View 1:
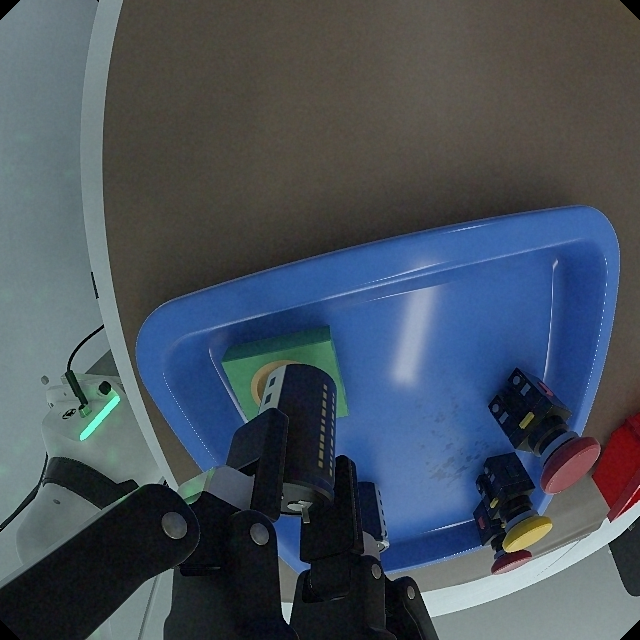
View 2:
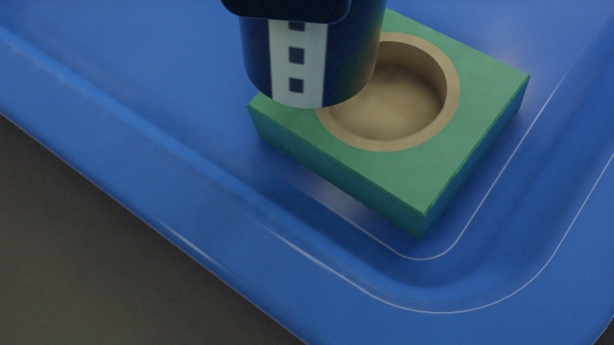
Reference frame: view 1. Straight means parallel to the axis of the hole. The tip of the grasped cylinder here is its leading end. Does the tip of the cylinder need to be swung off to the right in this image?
No.

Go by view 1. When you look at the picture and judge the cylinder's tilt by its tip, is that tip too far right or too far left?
The tip is too far right.

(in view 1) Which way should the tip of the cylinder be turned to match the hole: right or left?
Left

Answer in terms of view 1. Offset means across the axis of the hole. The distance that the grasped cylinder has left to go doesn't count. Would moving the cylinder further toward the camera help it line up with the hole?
No

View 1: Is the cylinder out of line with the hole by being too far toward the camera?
Yes

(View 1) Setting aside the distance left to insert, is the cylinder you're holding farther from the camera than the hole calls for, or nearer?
Nearer

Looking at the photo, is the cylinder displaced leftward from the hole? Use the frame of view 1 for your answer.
No

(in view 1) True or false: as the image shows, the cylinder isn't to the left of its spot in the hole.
True

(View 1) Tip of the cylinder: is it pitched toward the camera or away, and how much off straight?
Toward, 9°
